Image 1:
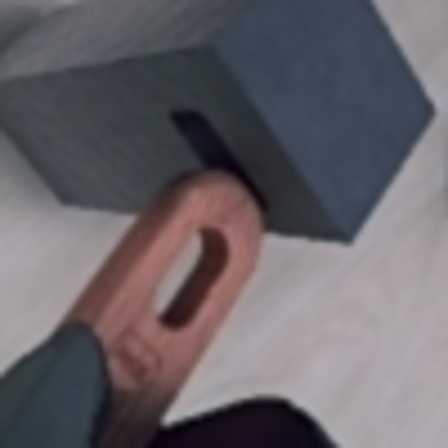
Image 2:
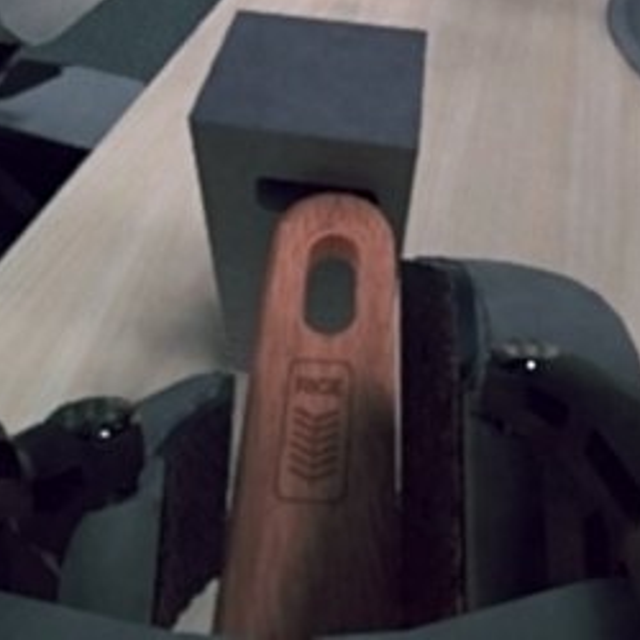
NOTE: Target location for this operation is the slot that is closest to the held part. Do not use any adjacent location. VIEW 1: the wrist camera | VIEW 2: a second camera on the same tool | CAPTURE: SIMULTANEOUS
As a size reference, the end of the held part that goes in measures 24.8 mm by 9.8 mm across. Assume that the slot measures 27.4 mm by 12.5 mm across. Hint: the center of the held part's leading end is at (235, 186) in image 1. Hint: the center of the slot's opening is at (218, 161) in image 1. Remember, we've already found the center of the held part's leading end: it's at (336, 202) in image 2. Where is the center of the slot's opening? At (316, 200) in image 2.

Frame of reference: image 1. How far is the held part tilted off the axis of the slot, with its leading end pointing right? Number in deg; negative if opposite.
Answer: -4
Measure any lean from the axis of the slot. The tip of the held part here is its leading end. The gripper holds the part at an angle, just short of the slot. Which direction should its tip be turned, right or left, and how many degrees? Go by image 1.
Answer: Right, 4 degrees
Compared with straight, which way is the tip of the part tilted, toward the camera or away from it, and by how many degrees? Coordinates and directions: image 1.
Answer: Toward the camera, 4°
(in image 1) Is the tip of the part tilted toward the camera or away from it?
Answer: toward
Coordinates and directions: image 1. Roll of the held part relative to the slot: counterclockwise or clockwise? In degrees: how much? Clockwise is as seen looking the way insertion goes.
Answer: 0°
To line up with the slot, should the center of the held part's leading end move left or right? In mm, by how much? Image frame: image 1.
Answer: 5.7 mm left
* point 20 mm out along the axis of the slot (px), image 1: (157, 235)
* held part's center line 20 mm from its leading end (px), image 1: (179, 268)
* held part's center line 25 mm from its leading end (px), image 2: (328, 316)
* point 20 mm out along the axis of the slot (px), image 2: (298, 284)
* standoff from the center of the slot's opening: 1.9 mm
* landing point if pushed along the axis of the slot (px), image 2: (338, 195)
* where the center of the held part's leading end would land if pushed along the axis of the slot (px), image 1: (240, 180)
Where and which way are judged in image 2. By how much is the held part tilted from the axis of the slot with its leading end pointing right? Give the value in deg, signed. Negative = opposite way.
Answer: -5
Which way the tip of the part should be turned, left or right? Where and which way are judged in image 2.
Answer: It should be turned to the right.
